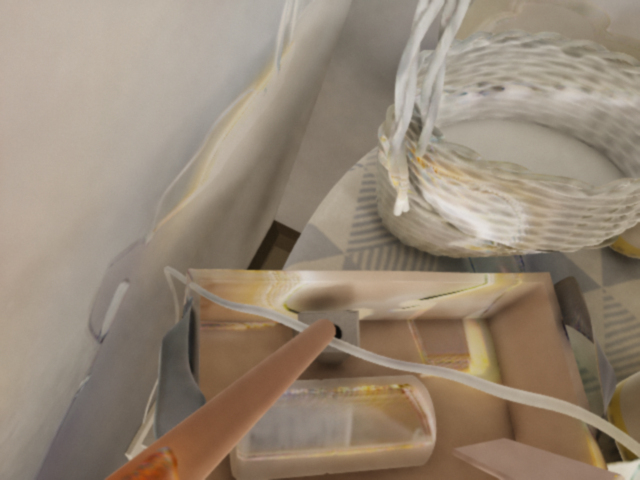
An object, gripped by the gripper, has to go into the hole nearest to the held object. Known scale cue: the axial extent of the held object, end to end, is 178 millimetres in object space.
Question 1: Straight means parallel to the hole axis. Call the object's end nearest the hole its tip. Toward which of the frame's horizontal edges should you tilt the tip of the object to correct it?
Toward the bottom edge
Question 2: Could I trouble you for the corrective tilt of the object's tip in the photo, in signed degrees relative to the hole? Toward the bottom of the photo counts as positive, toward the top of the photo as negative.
+4°
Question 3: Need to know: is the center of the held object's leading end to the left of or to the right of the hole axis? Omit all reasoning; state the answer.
Right
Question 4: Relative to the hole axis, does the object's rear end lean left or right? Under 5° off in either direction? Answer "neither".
neither
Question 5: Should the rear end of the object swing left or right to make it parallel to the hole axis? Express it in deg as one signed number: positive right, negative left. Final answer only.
3
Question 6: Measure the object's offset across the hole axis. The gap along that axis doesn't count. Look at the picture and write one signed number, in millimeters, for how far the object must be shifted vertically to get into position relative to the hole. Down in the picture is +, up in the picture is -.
+8.8 mm
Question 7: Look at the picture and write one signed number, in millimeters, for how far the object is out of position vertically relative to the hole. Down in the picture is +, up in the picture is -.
-8.8 mm
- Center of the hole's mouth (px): (331, 333)
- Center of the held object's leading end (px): (323, 330)
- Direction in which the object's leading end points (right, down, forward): [0.18, 0.00, 0.98]
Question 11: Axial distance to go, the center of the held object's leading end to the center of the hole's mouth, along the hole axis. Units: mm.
Unclear when looking along the axis: probably 64 to 95 mm. A look from the side would settle it.
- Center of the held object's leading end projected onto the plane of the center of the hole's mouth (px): (342, 317)
